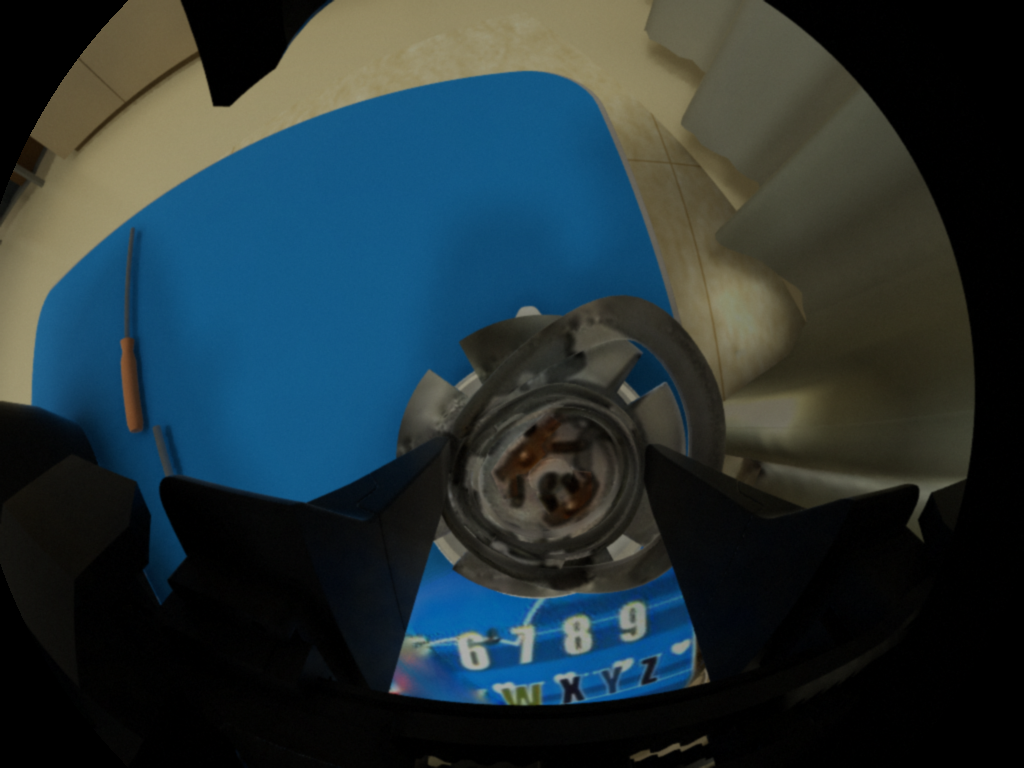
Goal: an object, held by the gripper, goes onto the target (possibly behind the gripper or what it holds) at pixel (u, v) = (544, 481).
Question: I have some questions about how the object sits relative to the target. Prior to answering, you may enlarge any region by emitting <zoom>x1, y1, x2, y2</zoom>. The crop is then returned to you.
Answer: <zoom>260, 170, 840, 750</zoom>
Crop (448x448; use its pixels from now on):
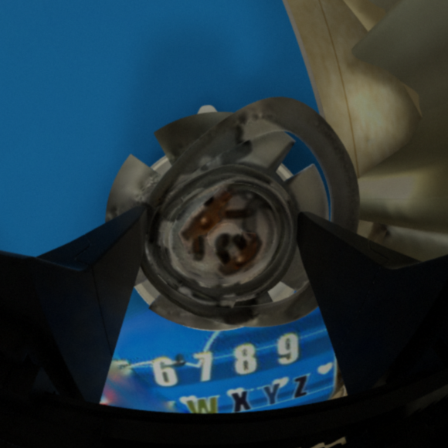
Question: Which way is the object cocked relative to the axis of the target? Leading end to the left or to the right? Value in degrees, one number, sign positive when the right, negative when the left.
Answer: 0
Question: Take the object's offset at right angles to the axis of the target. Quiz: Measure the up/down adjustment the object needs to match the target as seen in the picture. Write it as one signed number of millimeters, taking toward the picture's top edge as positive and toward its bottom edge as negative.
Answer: -9.0 mm
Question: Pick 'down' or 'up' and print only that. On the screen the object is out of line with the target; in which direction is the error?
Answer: up
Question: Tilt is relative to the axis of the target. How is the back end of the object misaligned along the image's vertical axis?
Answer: Tilted down
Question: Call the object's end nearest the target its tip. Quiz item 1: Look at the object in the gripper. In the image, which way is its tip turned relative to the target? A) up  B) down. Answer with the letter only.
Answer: A
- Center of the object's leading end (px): x=220, y=229
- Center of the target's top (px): x=219, y=240
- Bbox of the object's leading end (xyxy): [106, 113, 326, 327]
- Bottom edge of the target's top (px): x=218, y=331
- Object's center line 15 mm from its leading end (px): x=224, y=239
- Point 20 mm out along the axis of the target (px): x=223, y=246
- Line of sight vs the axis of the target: 10 degrees
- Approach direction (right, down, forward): [0.00, 0.11, 0.99]
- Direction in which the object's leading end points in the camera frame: [-0.01, -0.02, 1.00]
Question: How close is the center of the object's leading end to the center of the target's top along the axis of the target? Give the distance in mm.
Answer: Can't tell exactly when looking along the axis: about 18 to 34 mm. A look from the side would settle it.
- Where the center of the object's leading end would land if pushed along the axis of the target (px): x=215, y=223
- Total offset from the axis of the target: 9.2 mm
